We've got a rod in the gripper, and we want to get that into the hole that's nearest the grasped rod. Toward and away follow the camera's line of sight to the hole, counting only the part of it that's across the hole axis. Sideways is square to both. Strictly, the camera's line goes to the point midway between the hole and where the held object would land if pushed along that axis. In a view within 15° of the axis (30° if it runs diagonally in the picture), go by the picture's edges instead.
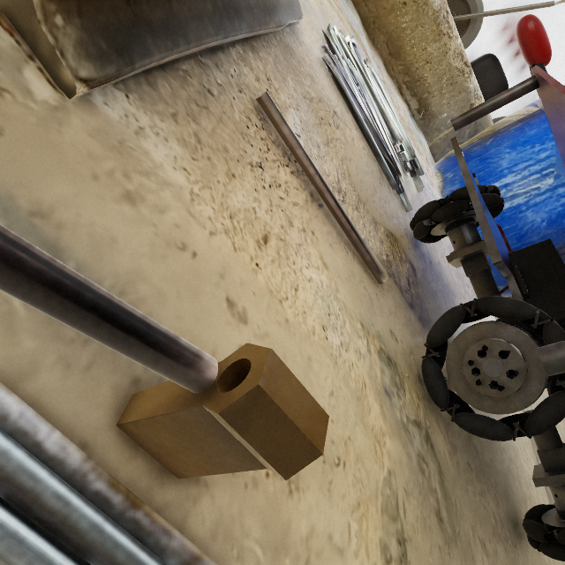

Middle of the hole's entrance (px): (233, 375)
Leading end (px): (205, 375)
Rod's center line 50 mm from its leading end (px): (65, 294)
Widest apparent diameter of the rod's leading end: 40 px
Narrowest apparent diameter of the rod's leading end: 24 px
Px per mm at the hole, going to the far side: 1.6
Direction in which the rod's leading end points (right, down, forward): [0.58, 0.53, 0.62]
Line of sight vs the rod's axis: 52°
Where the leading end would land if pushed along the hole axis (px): (212, 382)
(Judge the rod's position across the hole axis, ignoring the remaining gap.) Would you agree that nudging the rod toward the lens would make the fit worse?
No
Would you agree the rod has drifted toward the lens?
No
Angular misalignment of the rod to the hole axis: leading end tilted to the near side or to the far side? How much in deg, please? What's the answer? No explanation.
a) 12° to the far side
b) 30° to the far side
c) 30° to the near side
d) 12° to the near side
a
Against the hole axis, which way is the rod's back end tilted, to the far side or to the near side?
Near side
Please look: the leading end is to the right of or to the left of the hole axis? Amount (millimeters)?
Left, 6 mm
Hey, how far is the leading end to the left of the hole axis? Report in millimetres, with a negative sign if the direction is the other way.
6
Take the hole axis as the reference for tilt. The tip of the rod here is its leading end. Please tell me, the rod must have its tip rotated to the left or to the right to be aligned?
To the left.
